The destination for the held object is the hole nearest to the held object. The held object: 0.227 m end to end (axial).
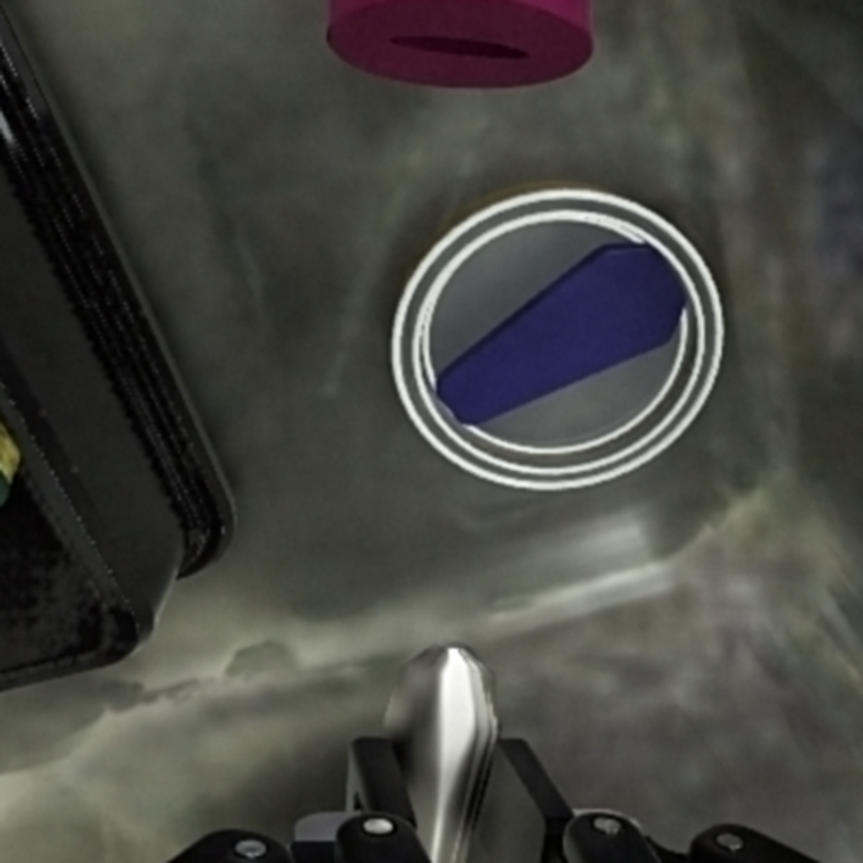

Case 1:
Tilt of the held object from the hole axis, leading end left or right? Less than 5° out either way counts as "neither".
neither
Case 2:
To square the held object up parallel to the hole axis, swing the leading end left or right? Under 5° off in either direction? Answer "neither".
neither
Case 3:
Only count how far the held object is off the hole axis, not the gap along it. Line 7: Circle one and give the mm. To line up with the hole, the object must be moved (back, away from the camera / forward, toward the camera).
Forward, toward the camera, 5.0 mm
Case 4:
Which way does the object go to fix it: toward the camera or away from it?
Toward the camera, 5.0 mm.
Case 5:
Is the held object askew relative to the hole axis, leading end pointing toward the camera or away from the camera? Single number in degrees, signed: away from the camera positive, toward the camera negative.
2
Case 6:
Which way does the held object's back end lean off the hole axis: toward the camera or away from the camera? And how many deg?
toward, 2°
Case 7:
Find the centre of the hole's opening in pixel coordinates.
[460, 47]
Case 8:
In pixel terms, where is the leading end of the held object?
[451, 644]
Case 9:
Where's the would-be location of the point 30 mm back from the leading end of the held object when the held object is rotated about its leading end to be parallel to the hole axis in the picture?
[436, 794]
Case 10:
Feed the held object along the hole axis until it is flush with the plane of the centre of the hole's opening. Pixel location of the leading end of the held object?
[473, 57]
